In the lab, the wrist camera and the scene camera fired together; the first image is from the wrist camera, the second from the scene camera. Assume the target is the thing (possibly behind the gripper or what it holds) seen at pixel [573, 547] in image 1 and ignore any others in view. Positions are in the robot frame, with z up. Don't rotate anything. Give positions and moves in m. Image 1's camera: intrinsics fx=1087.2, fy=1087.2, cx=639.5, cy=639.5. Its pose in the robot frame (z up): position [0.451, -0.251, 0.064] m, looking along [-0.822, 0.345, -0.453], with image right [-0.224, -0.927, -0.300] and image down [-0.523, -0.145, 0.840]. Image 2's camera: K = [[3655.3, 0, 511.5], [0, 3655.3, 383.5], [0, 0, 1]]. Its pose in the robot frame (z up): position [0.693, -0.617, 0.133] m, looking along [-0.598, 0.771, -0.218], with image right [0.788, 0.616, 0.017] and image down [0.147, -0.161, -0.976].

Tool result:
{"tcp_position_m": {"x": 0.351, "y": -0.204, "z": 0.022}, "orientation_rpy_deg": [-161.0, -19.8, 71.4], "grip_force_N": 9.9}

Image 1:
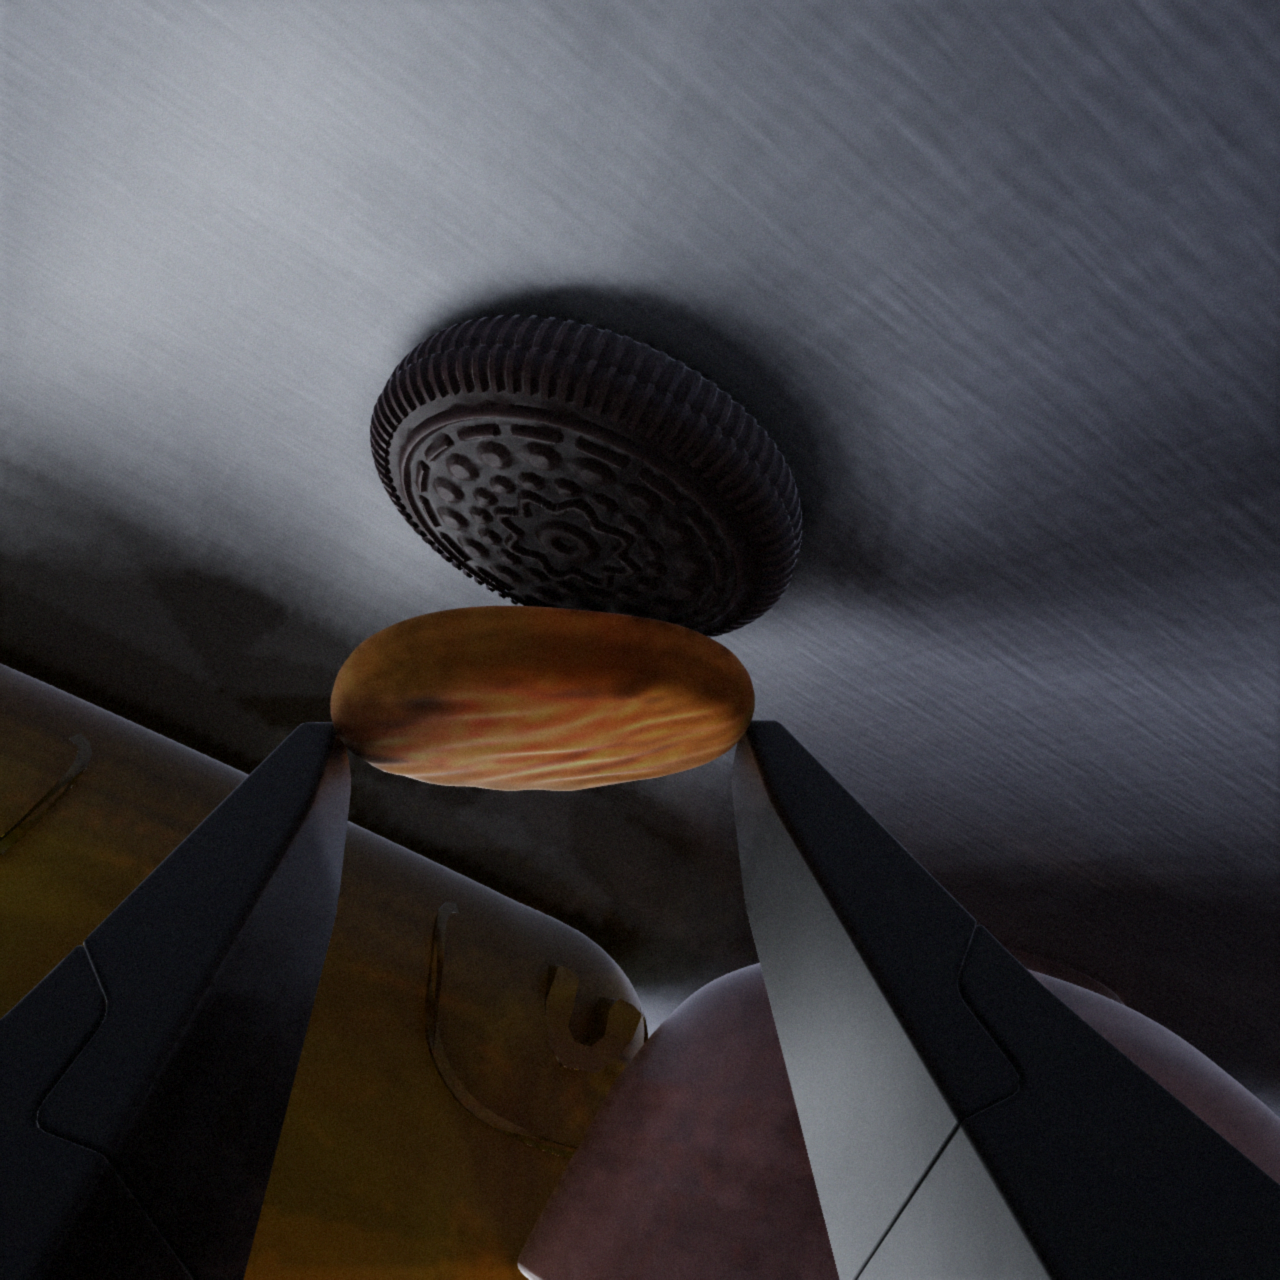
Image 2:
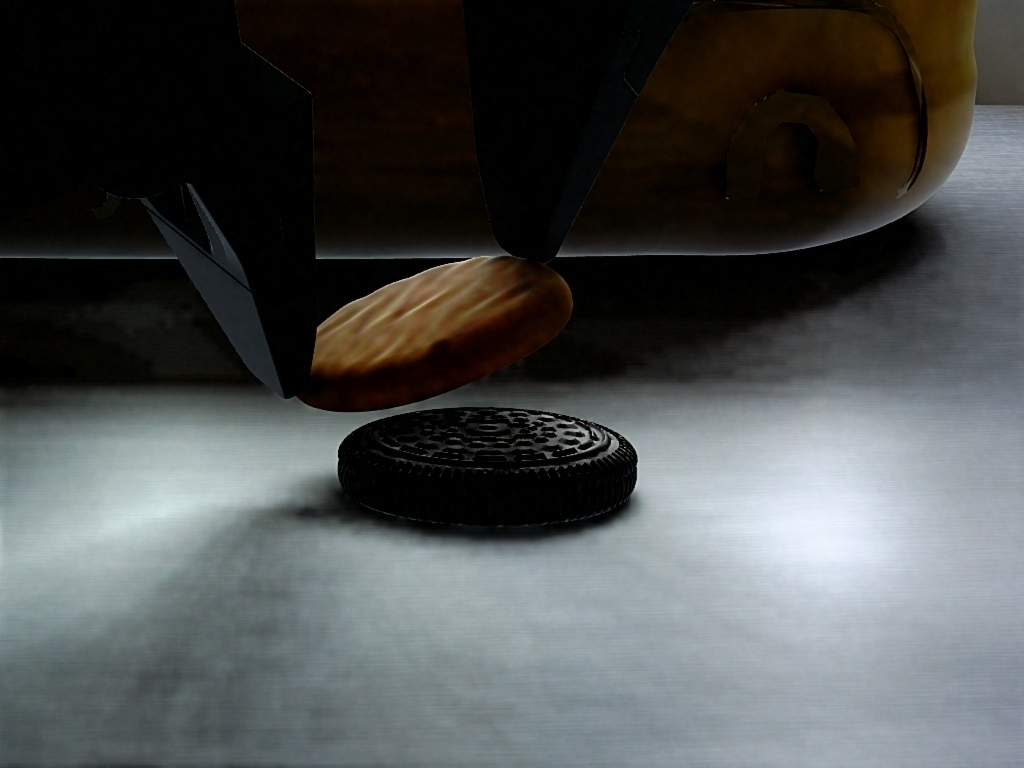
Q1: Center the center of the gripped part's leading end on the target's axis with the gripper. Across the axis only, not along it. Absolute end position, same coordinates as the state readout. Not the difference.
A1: {"x": 0.363, "y": -0.208, "z": 0.022}
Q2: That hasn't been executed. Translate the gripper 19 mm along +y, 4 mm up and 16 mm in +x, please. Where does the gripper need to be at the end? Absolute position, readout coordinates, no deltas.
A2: {"x": 0.367, "y": -0.185, "z": 0.026}
